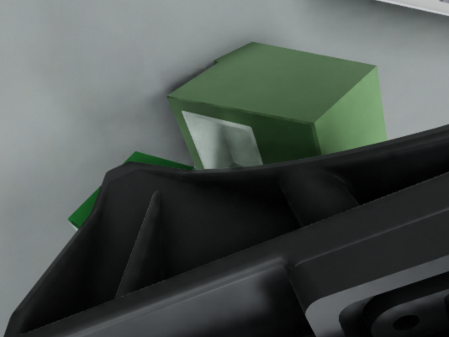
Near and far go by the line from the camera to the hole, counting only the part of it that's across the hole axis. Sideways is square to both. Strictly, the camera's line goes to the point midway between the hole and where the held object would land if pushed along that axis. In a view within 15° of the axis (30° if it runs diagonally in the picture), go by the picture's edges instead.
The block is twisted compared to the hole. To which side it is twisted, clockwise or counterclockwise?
Counterclockwise

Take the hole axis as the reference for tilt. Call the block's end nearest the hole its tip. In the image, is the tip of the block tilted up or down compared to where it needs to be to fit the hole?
up

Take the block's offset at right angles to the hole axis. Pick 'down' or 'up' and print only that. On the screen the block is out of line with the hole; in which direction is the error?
up

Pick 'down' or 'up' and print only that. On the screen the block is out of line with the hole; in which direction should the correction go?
down

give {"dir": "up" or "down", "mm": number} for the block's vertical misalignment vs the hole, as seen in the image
{"dir": "up", "mm": 1.5}

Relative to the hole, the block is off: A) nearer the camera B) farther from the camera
B

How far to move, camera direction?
3.2 mm toward the camera.

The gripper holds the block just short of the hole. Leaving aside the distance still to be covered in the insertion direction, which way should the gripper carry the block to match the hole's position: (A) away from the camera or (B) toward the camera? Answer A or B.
B
